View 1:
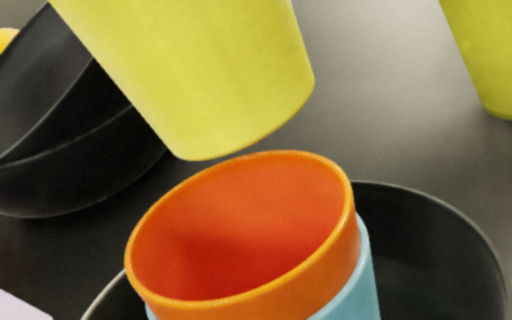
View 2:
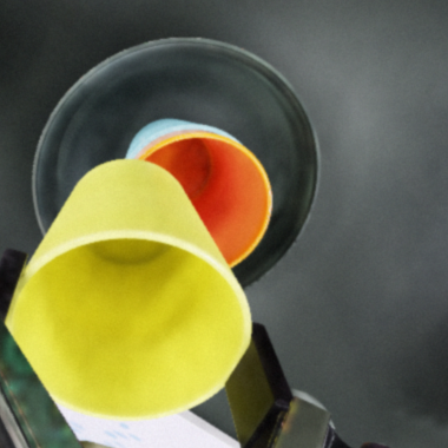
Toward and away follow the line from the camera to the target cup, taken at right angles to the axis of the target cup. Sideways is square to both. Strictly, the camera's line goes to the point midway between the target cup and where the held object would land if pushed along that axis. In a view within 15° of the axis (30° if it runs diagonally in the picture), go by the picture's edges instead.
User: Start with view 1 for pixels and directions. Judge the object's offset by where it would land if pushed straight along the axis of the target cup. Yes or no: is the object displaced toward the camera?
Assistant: No
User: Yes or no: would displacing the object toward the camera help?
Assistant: Yes
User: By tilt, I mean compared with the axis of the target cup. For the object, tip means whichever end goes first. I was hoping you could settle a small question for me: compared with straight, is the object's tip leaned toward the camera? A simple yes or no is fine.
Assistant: Yes
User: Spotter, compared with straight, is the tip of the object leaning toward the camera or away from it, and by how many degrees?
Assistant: Toward the camera, 6.0°
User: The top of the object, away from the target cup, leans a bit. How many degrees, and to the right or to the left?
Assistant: 6.2° to the left
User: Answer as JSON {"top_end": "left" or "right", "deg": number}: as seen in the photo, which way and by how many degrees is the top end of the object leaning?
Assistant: {"top_end": "left", "deg": 6.2}
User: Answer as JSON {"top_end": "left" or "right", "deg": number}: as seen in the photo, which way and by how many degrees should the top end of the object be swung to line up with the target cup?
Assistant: {"top_end": "right", "deg": 6.2}
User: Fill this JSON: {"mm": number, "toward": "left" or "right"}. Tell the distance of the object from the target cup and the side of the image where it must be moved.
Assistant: {"mm": 15.7, "toward": "left"}
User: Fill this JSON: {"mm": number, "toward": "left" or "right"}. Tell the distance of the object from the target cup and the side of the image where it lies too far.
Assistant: {"mm": 15.7, "toward": "right"}
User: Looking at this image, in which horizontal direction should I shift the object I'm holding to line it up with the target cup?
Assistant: To the left.
